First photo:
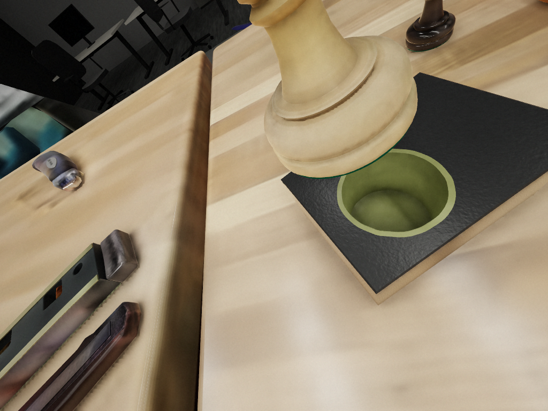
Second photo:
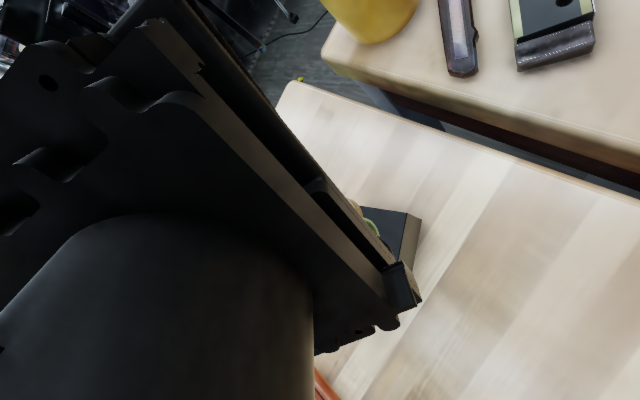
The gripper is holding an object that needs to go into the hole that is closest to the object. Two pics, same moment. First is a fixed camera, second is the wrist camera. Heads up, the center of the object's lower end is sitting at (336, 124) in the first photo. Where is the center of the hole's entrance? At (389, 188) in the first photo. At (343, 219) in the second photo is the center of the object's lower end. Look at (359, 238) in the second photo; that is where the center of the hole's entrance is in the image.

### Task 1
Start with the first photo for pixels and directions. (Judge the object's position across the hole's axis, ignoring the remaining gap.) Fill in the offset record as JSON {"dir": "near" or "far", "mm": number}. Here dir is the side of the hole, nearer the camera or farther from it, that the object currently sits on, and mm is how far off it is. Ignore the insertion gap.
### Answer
{"dir": "near", "mm": 4}
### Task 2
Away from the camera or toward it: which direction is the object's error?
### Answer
Toward the camera.
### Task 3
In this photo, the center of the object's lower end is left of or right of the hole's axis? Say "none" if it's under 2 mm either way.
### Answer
Left
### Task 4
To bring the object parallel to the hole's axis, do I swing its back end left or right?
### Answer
Right
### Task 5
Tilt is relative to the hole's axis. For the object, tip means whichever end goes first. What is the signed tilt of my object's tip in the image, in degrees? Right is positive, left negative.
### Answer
7.6°
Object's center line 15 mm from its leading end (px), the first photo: (311, 62)
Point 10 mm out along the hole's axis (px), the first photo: (390, 171)
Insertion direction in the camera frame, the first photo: [0.41, 0.46, 0.79]
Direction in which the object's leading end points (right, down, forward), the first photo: [0.52, 0.46, 0.72]
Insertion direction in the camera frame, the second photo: [0.58, 0.19, 0.79]
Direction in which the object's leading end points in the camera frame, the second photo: [0.48, 0.27, 0.83]
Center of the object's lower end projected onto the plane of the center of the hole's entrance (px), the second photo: (366, 225)
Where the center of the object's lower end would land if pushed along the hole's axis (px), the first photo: (353, 201)
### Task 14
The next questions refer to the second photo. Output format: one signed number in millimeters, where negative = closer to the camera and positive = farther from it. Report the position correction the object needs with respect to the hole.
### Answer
4
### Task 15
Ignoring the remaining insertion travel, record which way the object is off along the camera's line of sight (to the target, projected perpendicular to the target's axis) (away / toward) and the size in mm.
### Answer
Toward, 4 mm
